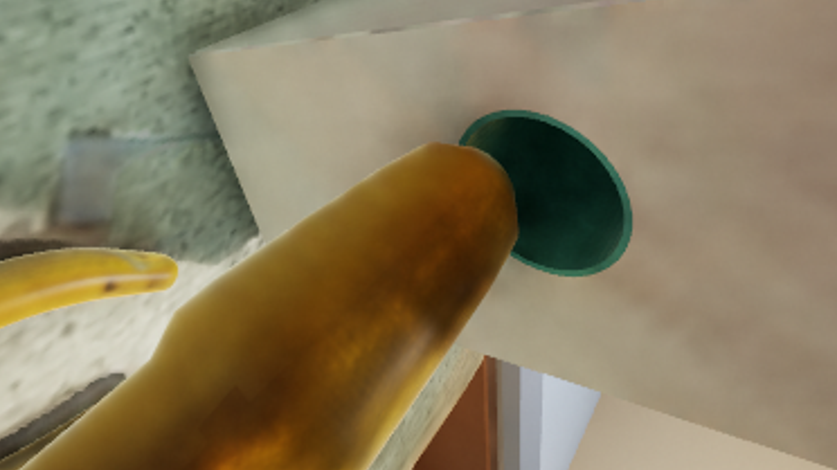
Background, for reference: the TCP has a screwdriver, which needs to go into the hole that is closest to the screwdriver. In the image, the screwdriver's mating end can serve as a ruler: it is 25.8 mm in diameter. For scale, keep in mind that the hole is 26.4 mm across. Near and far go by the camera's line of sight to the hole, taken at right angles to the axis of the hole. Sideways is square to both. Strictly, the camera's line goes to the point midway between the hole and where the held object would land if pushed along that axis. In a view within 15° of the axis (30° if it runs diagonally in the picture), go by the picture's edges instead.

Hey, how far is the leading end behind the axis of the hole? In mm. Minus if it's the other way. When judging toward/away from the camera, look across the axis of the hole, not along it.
-0.7
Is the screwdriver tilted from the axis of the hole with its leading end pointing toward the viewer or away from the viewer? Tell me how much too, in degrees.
Toward, 13°
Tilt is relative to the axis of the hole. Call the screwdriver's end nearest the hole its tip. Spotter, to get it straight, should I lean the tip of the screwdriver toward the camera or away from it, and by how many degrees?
Away from the camera, 13°
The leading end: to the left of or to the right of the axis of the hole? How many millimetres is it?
Left, 7.4 mm
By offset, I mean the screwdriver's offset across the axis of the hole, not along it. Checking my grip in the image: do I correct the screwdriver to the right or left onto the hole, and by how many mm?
Right, 7.4 mm
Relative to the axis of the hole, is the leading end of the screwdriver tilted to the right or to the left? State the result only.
Right
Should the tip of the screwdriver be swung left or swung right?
It should be swung left.
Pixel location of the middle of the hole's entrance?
x=535, y=196
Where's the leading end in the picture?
x=485, y=175
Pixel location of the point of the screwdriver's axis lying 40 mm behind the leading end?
x=258, y=399
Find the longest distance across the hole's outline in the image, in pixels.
184 px
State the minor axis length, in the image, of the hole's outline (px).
128 px
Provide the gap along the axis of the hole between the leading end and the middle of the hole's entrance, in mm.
4.7 mm
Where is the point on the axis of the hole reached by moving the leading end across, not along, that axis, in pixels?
x=521, y=213
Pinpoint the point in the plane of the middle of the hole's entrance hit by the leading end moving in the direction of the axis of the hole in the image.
x=500, y=160
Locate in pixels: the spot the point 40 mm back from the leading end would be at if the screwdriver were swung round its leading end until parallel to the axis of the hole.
x=274, y=390
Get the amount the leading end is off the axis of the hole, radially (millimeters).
7.4 mm
